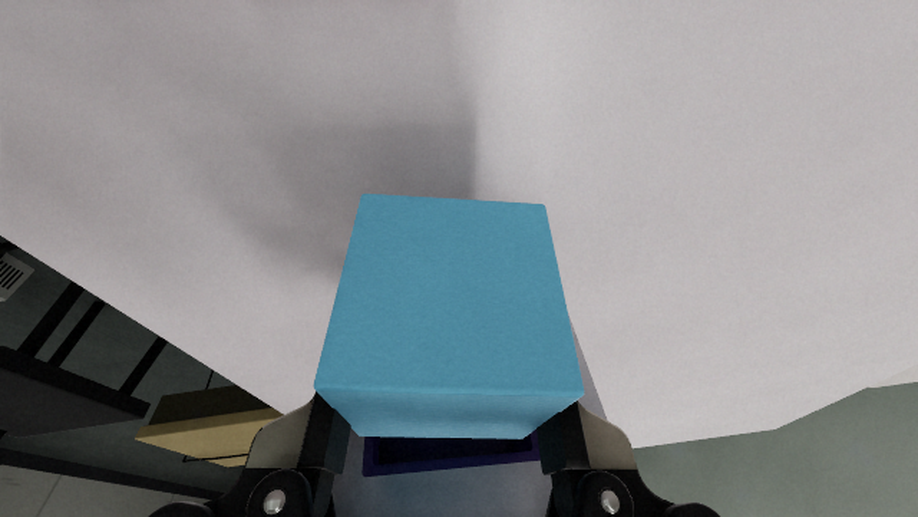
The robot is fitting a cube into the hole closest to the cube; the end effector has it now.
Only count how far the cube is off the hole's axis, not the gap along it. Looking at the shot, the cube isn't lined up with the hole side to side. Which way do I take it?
Right

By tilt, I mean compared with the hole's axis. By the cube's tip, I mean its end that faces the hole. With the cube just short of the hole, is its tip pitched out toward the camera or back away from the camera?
Back away from the camera

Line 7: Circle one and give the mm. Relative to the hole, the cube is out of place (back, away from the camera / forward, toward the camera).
Back, away from the camera, 3 mm

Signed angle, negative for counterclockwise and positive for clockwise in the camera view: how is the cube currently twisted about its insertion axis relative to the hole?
5°

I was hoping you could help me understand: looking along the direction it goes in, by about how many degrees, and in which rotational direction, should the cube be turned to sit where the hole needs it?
5° counterclockwise

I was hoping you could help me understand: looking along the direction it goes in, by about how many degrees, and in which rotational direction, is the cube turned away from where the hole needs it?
5° clockwise
